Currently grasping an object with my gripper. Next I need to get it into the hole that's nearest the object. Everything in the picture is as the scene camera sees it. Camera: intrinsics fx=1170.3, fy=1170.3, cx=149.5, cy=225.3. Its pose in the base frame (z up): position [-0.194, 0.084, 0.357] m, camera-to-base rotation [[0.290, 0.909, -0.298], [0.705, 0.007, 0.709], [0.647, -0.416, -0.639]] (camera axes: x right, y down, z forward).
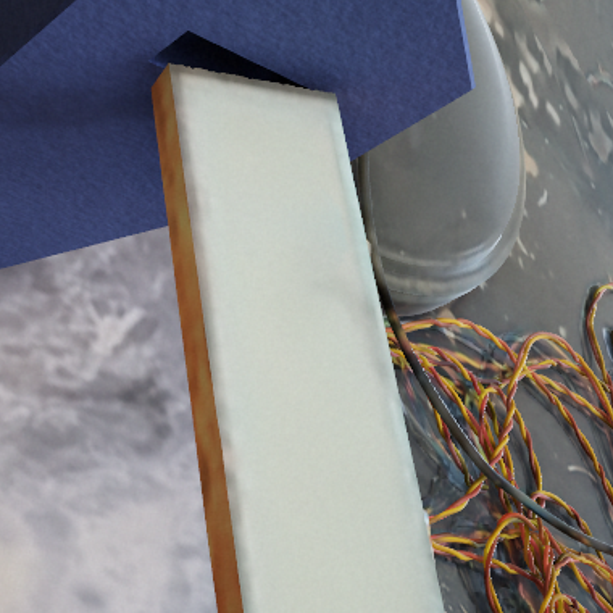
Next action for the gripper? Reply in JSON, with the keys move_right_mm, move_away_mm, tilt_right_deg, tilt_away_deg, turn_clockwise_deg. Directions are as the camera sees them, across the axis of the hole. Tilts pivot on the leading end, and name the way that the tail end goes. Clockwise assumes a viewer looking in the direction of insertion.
{"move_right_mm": 0.0, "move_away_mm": 0.2, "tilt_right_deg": 0, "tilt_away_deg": -2, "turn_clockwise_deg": 16}
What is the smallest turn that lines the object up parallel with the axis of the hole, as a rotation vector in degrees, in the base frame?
[0, -1, -2]
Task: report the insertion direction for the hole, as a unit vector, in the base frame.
[-0.96, 0.26, 0.00]
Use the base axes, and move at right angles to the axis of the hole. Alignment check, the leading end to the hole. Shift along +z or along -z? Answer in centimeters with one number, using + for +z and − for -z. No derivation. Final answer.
-0.01
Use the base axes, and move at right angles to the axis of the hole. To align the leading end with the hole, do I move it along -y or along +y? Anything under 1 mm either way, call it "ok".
ok
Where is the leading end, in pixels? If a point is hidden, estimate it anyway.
(244, 89)
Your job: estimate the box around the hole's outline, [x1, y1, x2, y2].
[147, 30, 332, 125]
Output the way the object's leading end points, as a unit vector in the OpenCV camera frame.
[-0.11, -0.89, 0.45]
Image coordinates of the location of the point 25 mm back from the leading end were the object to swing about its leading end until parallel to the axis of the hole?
(269, 241)
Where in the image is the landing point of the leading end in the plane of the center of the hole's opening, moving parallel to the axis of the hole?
(243, 80)
